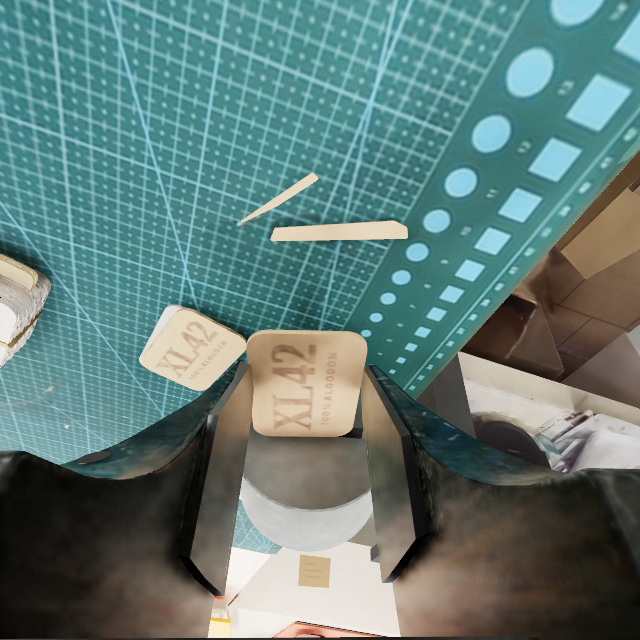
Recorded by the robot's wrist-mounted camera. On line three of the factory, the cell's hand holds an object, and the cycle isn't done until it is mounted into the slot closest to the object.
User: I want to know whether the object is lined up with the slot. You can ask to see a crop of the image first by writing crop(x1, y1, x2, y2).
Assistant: crop(180, 300, 390, 510)
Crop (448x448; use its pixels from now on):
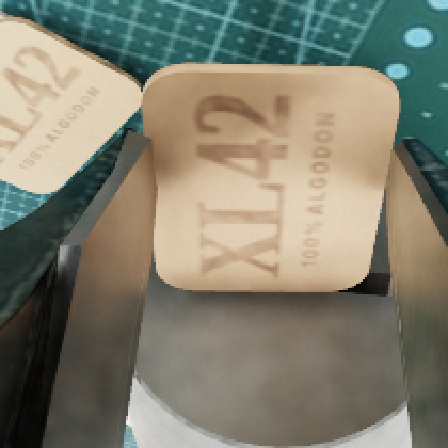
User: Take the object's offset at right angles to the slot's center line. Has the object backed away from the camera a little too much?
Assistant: No
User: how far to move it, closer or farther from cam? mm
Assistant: farther, 4 mm
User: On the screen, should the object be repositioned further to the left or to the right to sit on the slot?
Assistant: It should be repositioned further to the right.
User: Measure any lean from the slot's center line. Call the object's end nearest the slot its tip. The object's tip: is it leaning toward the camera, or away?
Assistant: toward
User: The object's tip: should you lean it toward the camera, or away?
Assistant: away
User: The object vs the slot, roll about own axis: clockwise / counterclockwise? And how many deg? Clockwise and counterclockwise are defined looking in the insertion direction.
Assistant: 5.4 deg counterclockwise
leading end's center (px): [262, 287]
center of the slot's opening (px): [283, 275]
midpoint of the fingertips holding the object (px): [269, 130]
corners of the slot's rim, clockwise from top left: [176, 255], [391, 274], [392, 296], [172, 277]
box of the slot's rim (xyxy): [172, 255, 392, 296]
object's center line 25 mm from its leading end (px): [266, 208]
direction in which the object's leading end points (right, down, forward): [-0.06, 0.74, 0.67]
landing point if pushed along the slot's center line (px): [261, 290]
